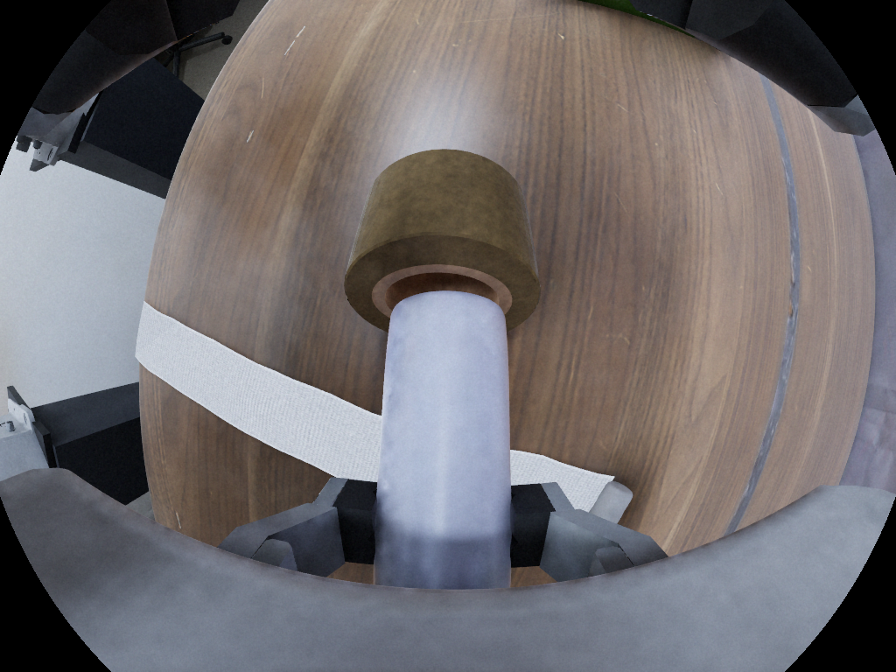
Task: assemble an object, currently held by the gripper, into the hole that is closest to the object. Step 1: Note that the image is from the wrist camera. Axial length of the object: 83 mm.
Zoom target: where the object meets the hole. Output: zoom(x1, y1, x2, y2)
zoom(240, 200, 700, 660)
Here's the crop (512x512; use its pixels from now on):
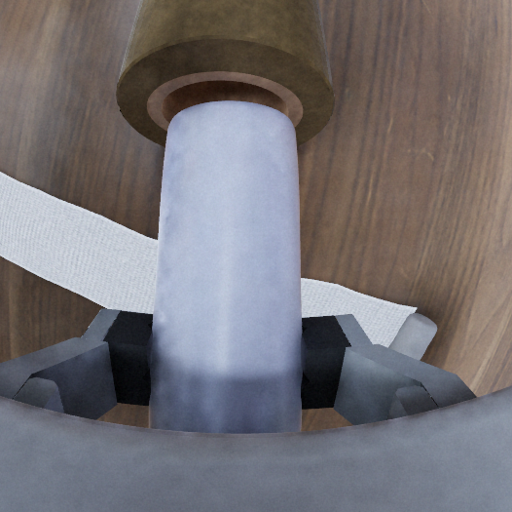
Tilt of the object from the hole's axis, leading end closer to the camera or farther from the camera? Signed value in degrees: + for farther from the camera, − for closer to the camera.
-1
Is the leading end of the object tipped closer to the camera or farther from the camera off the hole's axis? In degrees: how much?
1 deg closer
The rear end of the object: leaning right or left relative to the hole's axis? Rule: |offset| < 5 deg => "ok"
ok
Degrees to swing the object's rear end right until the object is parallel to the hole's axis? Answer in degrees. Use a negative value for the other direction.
-1
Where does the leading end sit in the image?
(231, 128)
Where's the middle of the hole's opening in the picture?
(224, 113)
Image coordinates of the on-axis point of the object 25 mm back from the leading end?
(229, 216)
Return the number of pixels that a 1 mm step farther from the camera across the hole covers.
1.9
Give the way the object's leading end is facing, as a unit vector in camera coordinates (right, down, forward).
[0.02, -0.90, 0.43]
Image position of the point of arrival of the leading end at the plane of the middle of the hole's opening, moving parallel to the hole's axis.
(232, 115)
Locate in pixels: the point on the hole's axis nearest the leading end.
(223, 127)
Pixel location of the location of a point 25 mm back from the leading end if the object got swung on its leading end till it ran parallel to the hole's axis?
(228, 216)
